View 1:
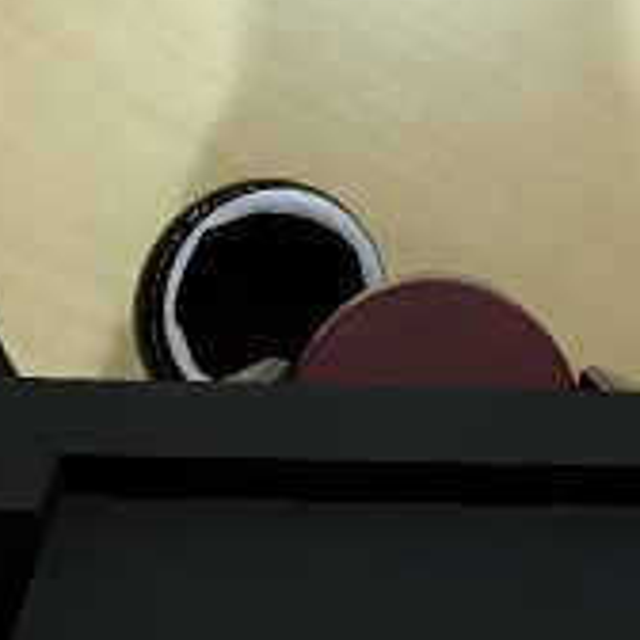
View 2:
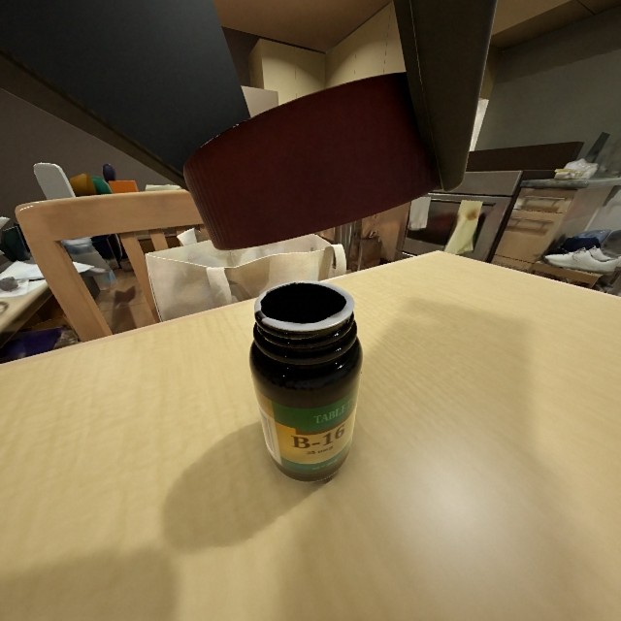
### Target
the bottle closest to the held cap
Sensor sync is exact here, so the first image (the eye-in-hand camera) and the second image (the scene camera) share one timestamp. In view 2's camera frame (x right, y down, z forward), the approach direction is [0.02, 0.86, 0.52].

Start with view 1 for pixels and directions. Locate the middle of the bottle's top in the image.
(277, 300)
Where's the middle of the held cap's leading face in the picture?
(433, 426)
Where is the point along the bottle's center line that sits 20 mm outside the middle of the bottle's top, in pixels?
(291, 294)
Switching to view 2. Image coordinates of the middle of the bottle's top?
(304, 300)
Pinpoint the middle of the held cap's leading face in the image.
(320, 212)
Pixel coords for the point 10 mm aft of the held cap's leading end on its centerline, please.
(305, 150)
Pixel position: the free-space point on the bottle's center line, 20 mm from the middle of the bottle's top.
(302, 244)
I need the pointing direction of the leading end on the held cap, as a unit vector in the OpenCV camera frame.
[0.26, 0.84, 0.47]
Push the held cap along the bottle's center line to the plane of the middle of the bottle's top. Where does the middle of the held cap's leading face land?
(319, 345)
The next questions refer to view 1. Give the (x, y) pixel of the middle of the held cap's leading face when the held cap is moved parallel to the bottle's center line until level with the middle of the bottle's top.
(387, 414)
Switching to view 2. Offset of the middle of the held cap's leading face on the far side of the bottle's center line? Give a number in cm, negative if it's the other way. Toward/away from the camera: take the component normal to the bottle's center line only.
-2.54
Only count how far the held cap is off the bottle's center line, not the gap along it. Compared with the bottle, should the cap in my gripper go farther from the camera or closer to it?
It should go farther from the camera.
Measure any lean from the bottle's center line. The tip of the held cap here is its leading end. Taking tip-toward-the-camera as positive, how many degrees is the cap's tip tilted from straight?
2.4 degrees
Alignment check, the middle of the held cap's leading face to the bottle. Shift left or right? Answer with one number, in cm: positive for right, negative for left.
-0.43
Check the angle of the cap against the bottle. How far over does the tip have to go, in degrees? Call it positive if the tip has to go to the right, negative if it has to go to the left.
-14.4°
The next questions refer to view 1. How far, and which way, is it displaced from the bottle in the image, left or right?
18.9 mm right
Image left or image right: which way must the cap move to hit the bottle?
Image left
